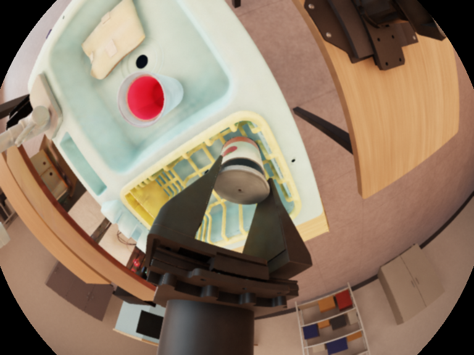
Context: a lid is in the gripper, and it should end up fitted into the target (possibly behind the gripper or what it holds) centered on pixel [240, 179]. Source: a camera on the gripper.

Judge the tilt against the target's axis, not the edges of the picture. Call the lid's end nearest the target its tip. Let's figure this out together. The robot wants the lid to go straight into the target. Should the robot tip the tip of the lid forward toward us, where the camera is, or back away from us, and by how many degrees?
Back away from us, 19.5 degrees.
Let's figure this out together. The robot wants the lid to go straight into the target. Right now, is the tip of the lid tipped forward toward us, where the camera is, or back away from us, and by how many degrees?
Forward toward us, 19.5 degrees.
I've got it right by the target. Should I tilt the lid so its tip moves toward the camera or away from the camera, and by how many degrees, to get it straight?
Tip away from the camera, 19.5°
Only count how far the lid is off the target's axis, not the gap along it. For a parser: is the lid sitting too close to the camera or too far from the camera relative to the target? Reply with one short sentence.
It is too close to the camera.
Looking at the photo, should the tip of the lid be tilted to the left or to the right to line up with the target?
To the left.
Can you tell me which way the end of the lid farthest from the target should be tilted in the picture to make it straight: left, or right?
Right
